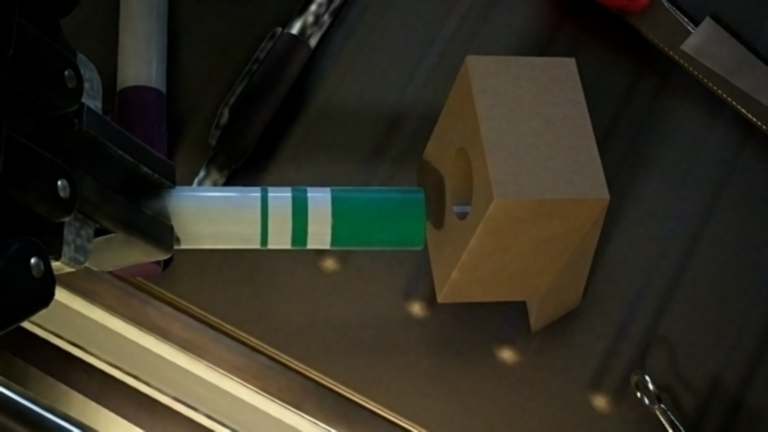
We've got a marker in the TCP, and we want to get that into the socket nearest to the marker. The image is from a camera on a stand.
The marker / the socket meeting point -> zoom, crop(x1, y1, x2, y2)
crop(200, 10, 550, 360)
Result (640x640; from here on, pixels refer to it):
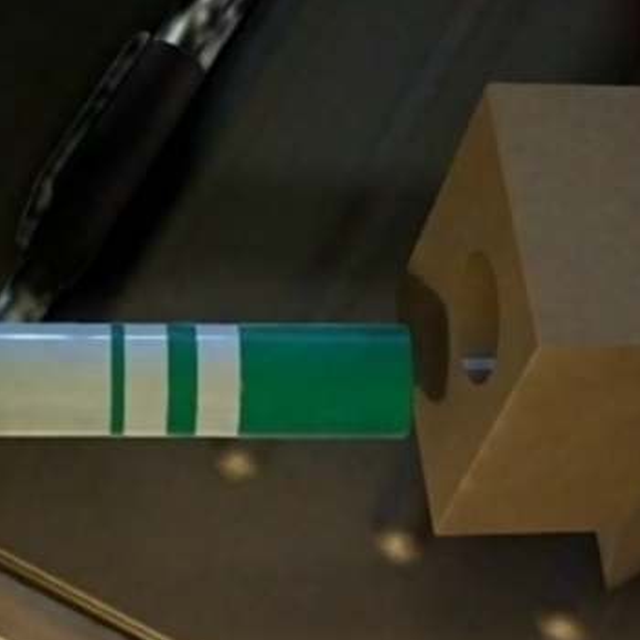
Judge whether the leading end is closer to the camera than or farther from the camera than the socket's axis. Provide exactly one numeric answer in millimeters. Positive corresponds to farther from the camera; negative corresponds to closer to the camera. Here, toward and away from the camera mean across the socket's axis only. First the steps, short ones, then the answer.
Leading end at (406, 381), socket at (478, 317)
Gap along the axis ≈ 7.8 mm
Pushed straight in, it lands at (463, 380)
Its miss has a component of 14.5 px farther from the camera
Scale that way ≈ 2.39 px/mm
Offset = 14.5 / 2.39 = 6.1 mm
Answer: 6.1
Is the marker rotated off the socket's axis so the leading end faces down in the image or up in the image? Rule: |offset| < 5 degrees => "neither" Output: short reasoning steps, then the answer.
Leading end at (406, 381)
30 mm back along its center line: (172, 380)
If it were straight, that would be at (175, 383)
The difference has a component of 3.1 px up in the image
At about 7.94 px/mm, that's 3.1 / 7.94 = 0.4 mm
Its back end leans asin(0.4 / 30) = 1° that way, so its leading end points down in the image
Answer: neither
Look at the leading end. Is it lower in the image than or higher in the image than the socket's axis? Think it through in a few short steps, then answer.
Leading end at (406, 381), socket at (478, 317)
Gap along the axis ≈ 7.8 mm
Pushed straight in, it lands at (463, 380)
Its miss has a component of 62.8 px down in the image
Scale that way ≈ 7.82 px/mm
Offset = 62.8 / 7.82 = 8.0 mm
Answer: Lower
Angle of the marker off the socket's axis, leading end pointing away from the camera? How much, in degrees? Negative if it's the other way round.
-8
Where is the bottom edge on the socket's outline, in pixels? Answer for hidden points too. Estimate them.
(478, 386)
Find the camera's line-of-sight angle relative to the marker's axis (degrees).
82
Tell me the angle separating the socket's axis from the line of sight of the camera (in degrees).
72
